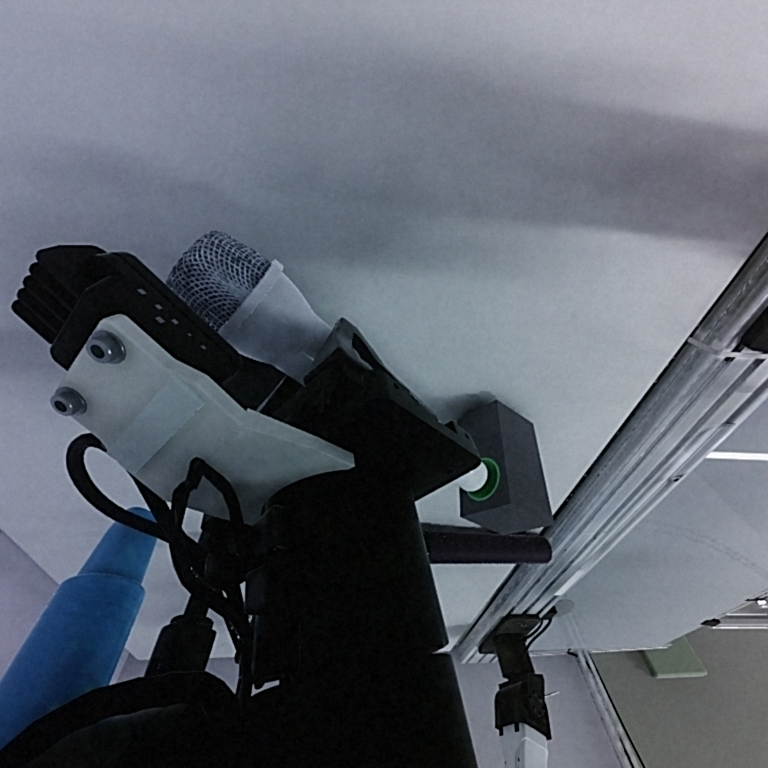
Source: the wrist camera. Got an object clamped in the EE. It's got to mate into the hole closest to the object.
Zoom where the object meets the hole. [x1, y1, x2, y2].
[430, 430, 530, 530]
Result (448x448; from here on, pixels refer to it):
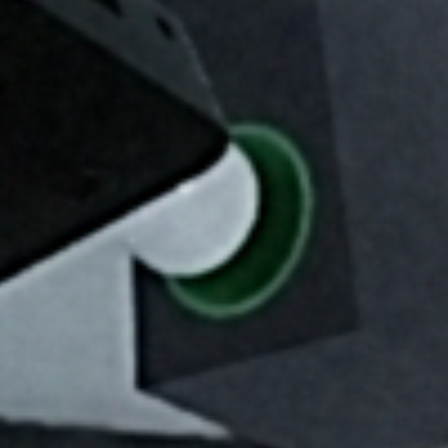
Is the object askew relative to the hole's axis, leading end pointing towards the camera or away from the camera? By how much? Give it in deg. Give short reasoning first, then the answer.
Leading end at (195, 207)
10 mm back along its center line: (163, 183)
If it were straight, that would be at (155, 187)
The difference has a component of 4.6 px towards the camera
At about 4.12 px/mm, that's 4.6 / 4.12 = 1.1 mm
Its rear end leans asin(1.1 / 10) = 6° that way, so its leading end points away from the camera
Answer: Away, 6°
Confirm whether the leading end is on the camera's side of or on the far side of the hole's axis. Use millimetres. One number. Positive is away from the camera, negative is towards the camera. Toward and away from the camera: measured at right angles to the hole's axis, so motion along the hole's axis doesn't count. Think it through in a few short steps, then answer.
Leading end at (195, 207), hole at (230, 217)
Gap along the axis ≈ 17.4 mm
Pushed straight in, it lands at (262, 241)
Its miss has a component of 38.6 px towards the camera
Scale that way ≈ 4.21 px/mm
Offset = 38.6 / 4.21 = 9.2 mm
Answer: -9.2
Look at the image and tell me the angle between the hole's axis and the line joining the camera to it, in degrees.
45°
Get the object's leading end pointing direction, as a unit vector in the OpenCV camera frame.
[0.68, 0.55, 0.48]
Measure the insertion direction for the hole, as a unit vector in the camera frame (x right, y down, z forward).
[0.80, 0.45, 0.40]
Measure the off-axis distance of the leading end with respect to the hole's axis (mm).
9.3 mm
